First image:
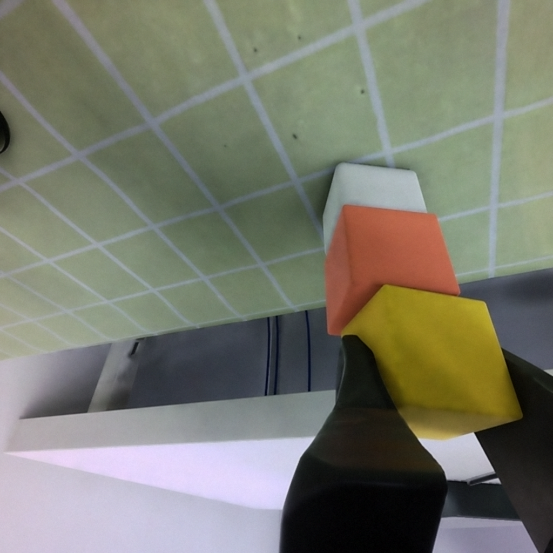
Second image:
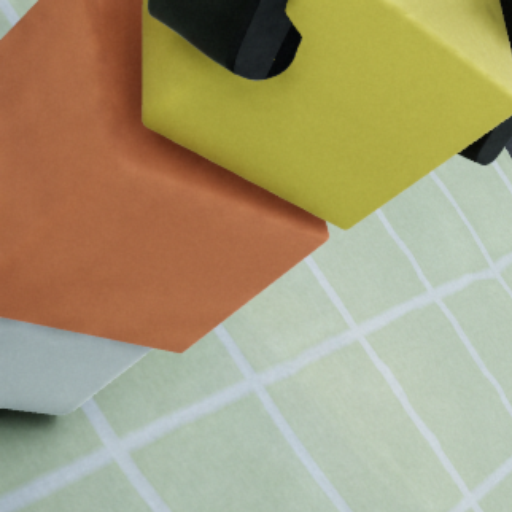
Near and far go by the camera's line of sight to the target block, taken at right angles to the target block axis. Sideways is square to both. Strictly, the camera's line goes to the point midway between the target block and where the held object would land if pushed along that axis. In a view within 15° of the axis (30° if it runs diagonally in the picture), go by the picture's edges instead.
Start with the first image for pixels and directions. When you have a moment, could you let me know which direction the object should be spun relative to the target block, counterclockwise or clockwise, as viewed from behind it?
Counterclockwise

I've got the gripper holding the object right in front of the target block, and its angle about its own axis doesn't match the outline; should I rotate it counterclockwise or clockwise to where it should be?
Rotate it 9° counterclockwise.

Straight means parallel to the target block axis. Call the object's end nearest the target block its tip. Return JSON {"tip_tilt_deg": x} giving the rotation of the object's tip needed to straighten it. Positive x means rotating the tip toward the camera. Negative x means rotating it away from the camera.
{"tip_tilt_deg": -3}

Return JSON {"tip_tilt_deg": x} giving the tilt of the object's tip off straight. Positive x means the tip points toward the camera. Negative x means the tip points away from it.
{"tip_tilt_deg": 3}

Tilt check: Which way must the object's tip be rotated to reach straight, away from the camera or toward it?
The tip must be rotated 3° away from the camera.

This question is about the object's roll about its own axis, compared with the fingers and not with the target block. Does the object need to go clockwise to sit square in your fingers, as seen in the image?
No

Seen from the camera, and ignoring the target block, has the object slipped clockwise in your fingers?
Yes

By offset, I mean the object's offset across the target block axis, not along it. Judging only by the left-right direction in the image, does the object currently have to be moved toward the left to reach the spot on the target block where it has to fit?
Yes

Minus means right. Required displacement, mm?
6.1 mm

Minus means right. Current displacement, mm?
-6.1 mm
